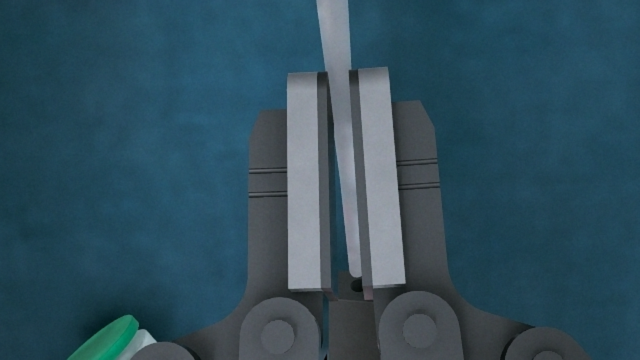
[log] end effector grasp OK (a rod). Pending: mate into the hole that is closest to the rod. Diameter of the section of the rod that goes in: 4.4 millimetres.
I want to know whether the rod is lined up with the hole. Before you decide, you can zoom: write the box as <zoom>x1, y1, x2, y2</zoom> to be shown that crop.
<zoom>280, 160, 440, 320</zoom>
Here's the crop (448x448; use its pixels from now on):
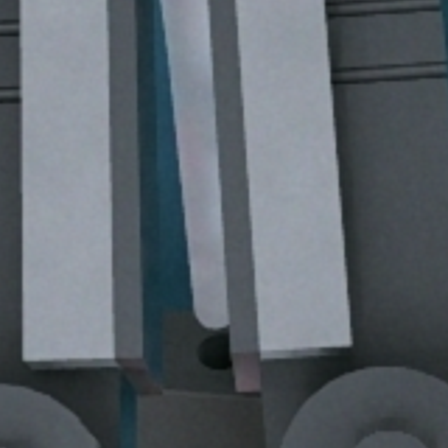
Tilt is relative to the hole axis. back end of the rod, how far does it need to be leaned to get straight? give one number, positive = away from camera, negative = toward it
+23.8°
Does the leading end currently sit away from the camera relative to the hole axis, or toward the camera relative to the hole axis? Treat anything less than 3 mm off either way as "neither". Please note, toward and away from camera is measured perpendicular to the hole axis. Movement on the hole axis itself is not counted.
neither
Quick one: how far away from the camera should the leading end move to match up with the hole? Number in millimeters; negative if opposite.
0.4
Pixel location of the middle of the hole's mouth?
(220, 351)
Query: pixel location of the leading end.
(215, 311)
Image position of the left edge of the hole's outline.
(196, 353)
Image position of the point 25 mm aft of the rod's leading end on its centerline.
(207, 220)
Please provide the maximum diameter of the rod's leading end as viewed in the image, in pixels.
41
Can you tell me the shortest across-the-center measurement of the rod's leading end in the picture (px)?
39
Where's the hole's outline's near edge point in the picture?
(222, 369)
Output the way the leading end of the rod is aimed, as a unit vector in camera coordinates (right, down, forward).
[0.08, 0.46, 0.88]
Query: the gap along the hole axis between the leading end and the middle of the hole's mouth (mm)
6.7
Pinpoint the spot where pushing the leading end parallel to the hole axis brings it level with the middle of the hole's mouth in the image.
(219, 354)
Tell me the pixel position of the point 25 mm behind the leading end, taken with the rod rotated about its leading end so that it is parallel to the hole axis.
(199, 134)
